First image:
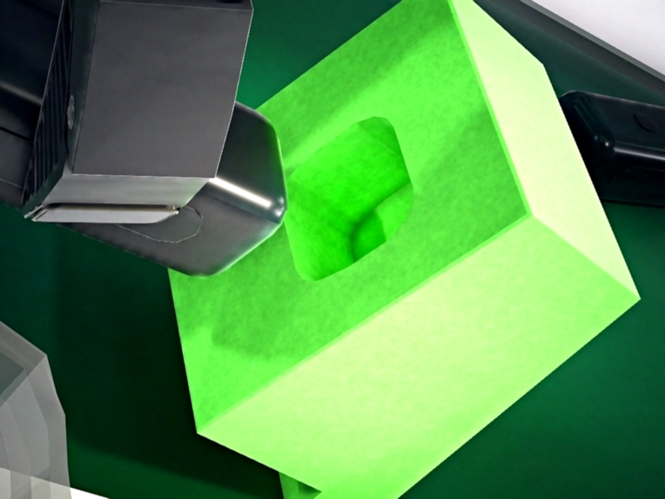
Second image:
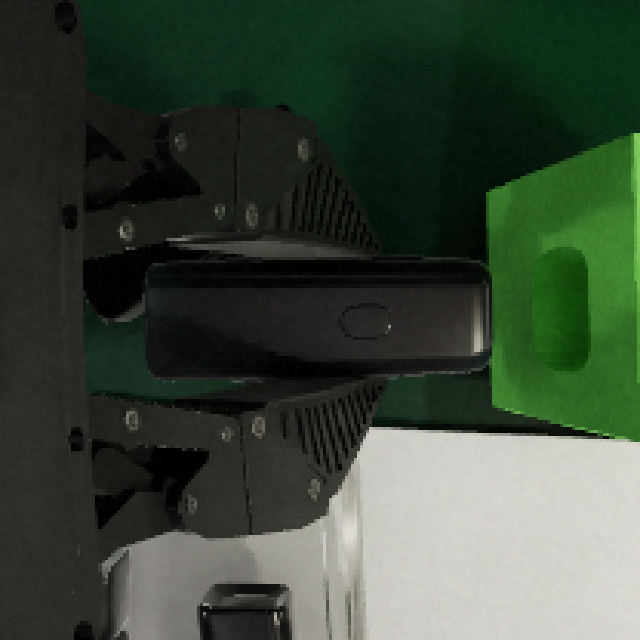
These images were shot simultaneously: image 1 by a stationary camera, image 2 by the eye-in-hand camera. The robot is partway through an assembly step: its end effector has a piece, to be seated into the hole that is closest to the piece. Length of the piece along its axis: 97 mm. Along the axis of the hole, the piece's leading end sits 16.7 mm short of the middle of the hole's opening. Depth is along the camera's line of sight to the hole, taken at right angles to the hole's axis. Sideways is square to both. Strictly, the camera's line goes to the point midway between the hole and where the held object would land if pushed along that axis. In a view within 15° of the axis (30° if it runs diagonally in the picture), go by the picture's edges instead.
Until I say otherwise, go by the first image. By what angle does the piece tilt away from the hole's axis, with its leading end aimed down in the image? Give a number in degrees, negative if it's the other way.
-8

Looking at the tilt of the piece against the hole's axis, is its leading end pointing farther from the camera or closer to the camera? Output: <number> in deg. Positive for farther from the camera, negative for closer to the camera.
-4

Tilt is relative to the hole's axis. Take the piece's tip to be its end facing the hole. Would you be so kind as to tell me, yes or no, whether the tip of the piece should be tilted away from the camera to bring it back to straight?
Yes

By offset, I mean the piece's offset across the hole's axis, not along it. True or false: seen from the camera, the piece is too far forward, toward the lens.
False

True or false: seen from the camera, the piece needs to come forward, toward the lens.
True
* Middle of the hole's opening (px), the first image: [344, 198]
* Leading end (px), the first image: [245, 203]
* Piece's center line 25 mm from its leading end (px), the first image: [156, 164]
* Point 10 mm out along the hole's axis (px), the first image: [316, 179]
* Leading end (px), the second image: [484, 312]
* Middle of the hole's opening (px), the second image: [559, 309]
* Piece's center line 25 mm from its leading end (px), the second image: [400, 314]
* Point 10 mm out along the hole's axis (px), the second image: [527, 310]
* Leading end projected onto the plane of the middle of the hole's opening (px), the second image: [535, 311]
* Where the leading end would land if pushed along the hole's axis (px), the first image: [293, 233]

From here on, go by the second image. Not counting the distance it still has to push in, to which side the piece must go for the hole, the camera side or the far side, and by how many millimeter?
To the camera side, 15.2 mm.
